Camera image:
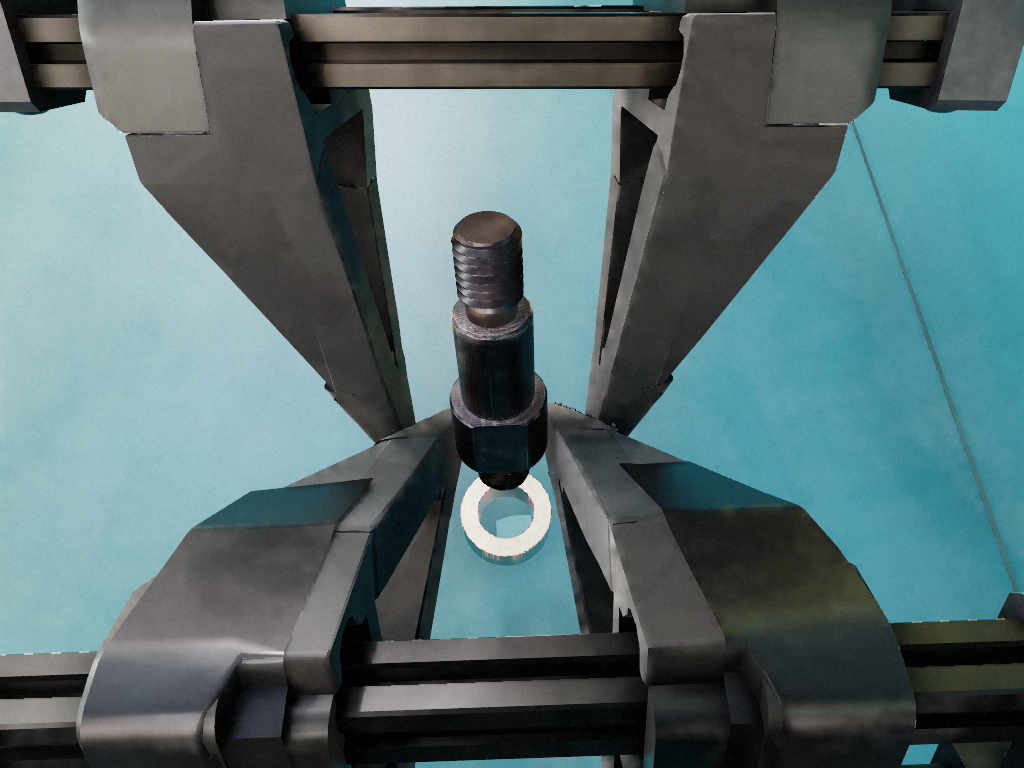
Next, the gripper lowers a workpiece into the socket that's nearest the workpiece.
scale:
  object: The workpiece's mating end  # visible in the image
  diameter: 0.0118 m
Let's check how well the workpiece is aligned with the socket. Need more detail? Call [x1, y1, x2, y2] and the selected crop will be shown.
[410, 350, 700, 640]
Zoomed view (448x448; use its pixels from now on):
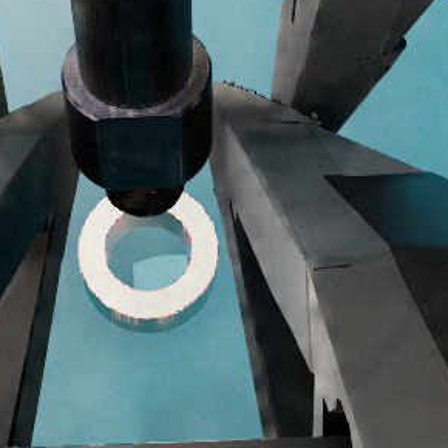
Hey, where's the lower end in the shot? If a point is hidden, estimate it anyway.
(144, 189)
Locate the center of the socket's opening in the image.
(148, 248)
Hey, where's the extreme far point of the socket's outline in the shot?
(146, 207)
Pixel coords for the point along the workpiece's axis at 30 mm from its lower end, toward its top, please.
(133, 49)
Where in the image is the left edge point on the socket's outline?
(104, 250)
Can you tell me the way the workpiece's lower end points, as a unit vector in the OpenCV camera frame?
[0.04, 0.70, 0.72]
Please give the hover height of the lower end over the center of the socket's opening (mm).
34.3 mm
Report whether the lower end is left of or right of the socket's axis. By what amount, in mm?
left, 0.2 mm
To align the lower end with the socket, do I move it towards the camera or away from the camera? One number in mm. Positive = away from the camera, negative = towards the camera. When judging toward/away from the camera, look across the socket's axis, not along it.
2.4
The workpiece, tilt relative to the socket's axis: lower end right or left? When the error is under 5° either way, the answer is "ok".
ok
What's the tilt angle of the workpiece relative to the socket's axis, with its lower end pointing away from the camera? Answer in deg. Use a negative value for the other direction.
-16
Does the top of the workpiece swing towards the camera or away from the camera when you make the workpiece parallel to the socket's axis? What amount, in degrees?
towards, 16°
